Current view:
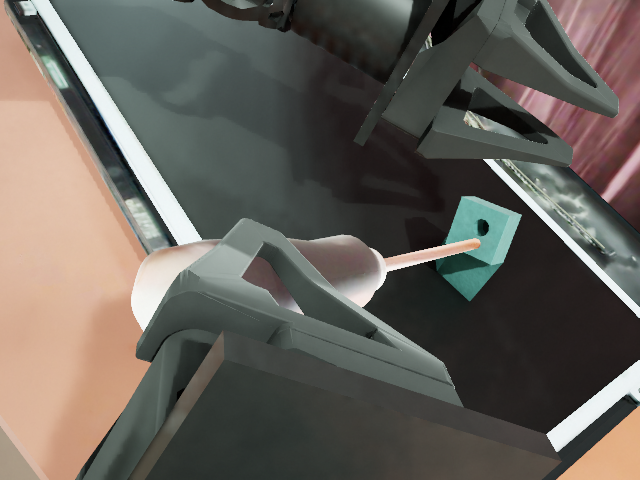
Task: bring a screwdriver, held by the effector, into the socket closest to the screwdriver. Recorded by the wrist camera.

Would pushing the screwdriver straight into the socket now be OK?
Not yet. Move the screwdriver 8 mm toward the top of the picture and 2 mm to the near side. Then slide it straight in.
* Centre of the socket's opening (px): (480, 227)
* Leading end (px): (475, 243)
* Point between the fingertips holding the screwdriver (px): (239, 270)
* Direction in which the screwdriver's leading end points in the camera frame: [0.61, -0.06, 0.79]
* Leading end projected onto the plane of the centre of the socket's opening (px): (479, 243)
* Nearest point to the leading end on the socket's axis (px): (477, 228)
